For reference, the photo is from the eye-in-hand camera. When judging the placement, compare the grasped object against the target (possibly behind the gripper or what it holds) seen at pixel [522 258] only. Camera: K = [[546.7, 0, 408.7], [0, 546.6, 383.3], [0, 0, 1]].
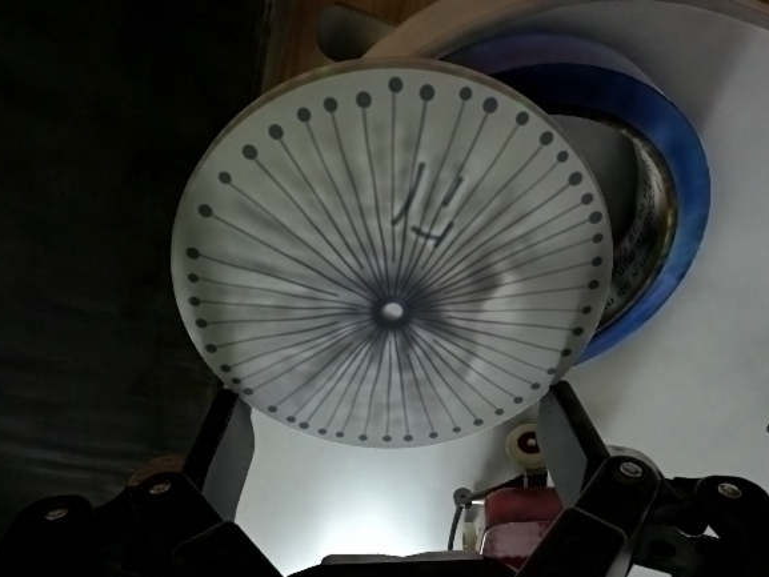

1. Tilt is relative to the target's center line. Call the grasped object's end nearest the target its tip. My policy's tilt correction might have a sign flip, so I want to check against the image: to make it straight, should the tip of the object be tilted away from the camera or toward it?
The tip should be tilted toward the camera.

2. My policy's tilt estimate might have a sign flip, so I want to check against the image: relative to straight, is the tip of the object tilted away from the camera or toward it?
The tip is tilted away from the camera.

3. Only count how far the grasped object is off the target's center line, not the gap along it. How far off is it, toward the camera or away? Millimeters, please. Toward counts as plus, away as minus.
+8 mm

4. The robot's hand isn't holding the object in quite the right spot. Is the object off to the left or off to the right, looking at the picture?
It's off to the left.
